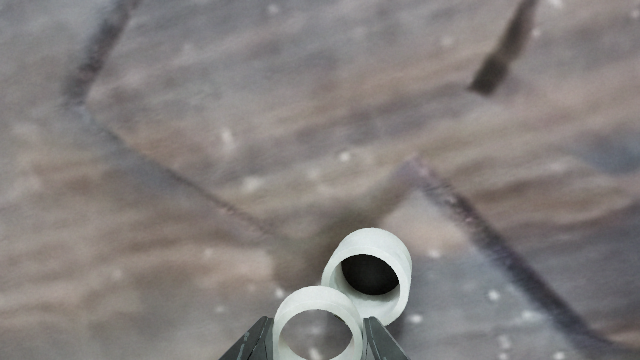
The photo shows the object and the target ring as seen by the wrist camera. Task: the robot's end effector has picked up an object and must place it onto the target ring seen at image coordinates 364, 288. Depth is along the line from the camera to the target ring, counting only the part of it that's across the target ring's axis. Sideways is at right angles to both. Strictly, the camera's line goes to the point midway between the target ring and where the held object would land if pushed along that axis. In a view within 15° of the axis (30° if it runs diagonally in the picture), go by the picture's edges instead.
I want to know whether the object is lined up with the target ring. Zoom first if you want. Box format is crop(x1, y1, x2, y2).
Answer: crop(190, 70, 480, 360)
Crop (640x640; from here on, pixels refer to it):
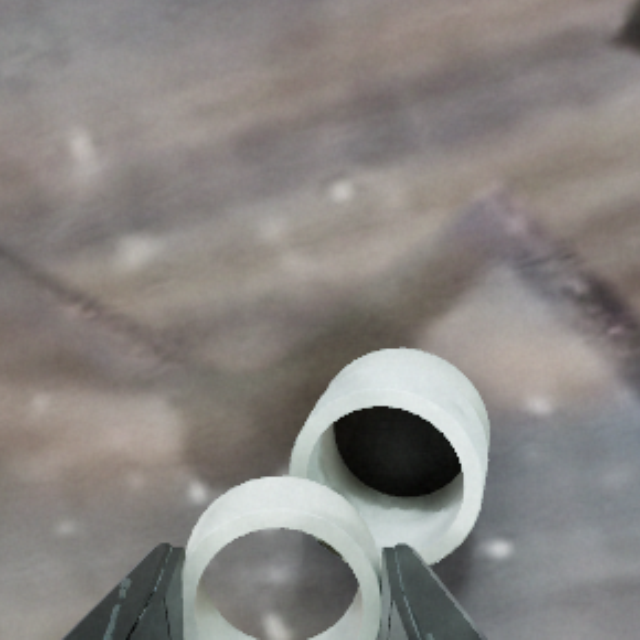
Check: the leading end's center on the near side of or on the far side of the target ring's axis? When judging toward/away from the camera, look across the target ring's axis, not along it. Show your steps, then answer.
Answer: Leading end at (281, 568), target ring at (384, 482)
Gap along the axis ≈ 3.2 mm
Pushed straight on, it lands at (287, 556)
Its miss has a component of 107.4 px to the far side
Scale that way ≈ 8.44 px/mm
Offset = 107.4 / 8.44 = 12.7 mm
Final answer: Far side
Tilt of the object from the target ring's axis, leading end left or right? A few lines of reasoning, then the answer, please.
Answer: Leading end at (281, 568)
10 mm back along its center line: (278, 606)
If it were straight, that would be at (262, 609)
The difference has a component of 13.8 px right
At about 9.86 px/mm, that's 13.8 / 9.86 = 1.4 mm
Its back end leans asin(1.4 / 10) = 8° that way, so its leading end points left
Final answer: Left
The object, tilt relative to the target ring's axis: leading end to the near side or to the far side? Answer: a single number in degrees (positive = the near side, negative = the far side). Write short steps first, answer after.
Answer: If it were straight, the object would be seen about 27° from end-on
It's seen about 22° from end-on
Its back end leans 27 - 22 = 5° to the near side, so its leading end points to the far side
Final answer: -5
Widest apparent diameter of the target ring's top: 198 px
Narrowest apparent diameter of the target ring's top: 180 px
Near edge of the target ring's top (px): (420, 395)
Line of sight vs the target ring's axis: 22 deg
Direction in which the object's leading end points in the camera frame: [0.03, -0.16, 0.99]
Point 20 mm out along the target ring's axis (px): (357, 557)
